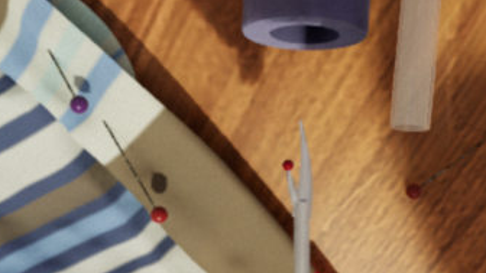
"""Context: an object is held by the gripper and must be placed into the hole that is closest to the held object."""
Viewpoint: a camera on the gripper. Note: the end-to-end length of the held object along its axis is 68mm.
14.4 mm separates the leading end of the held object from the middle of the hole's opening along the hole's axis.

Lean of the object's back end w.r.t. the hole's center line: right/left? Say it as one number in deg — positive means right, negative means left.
+4
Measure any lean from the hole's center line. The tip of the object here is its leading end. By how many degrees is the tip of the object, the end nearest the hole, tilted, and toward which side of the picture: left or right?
4° to the left
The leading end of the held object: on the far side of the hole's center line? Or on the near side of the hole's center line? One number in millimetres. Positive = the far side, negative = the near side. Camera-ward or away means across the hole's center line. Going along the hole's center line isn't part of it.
-0.9
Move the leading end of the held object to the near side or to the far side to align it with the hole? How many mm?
0.9 mm to the far side
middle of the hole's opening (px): (304, 35)
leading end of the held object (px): (301, 120)
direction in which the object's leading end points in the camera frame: [-0.01, -1.00, -0.03]
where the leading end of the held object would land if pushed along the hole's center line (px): (306, 33)
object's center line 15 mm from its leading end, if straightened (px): (296, 209)
